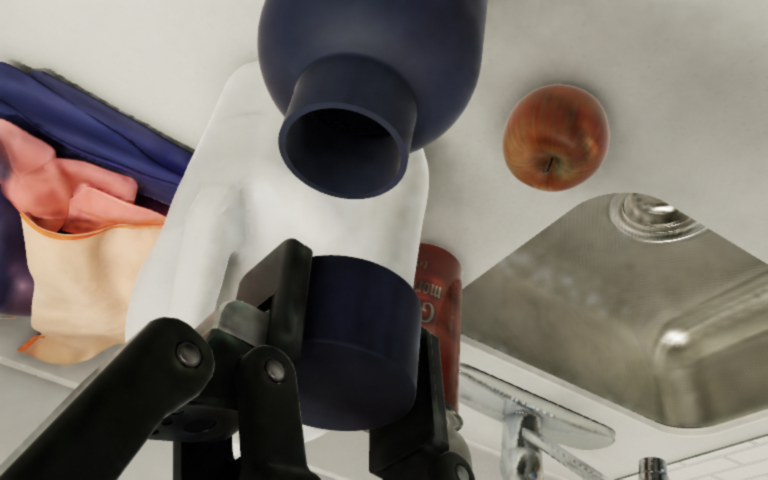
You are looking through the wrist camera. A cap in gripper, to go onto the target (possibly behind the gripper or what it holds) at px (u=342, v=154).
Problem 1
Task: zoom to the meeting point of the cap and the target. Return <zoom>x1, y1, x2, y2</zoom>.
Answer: <zoom>50, 0, 510, 460</zoom>
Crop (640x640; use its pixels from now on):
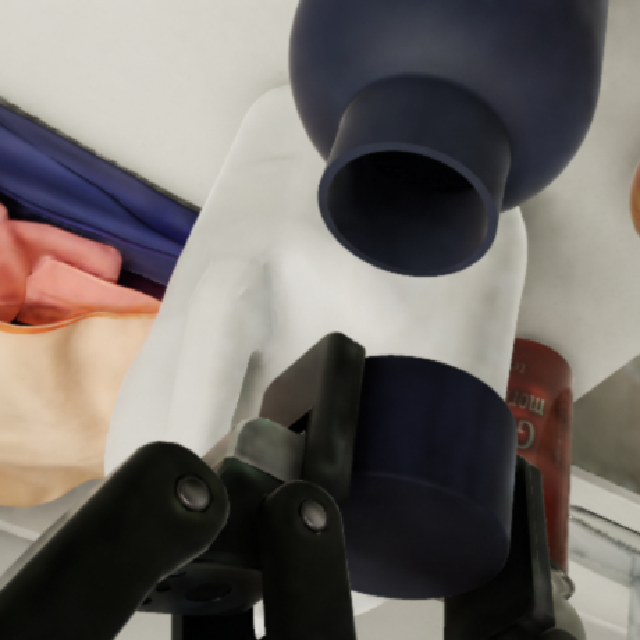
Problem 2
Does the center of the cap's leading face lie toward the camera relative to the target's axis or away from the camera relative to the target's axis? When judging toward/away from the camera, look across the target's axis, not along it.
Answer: Away
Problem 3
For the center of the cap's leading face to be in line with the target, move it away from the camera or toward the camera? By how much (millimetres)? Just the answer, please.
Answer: Toward, 21.0 mm
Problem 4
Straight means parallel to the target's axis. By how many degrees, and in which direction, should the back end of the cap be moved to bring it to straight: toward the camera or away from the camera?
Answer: 5.1°, away from the camera
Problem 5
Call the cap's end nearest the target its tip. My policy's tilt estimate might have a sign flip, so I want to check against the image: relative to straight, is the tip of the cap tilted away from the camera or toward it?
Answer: The tip is tilted away from the camera.
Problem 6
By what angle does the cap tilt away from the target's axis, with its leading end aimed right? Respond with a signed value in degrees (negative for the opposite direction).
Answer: -2.1
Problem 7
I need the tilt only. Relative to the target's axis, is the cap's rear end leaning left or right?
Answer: Right
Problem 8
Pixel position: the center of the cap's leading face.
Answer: (408, 425)
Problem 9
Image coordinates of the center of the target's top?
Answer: (406, 215)
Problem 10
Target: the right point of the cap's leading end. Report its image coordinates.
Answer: (514, 447)
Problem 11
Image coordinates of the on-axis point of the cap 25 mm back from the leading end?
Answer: (388, 537)
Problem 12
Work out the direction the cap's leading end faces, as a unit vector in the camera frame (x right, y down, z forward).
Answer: [0.10, -0.72, 0.68]
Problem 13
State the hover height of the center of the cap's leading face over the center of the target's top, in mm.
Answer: 34.6 mm
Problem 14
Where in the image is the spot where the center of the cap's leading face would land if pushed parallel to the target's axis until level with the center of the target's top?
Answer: (438, 293)
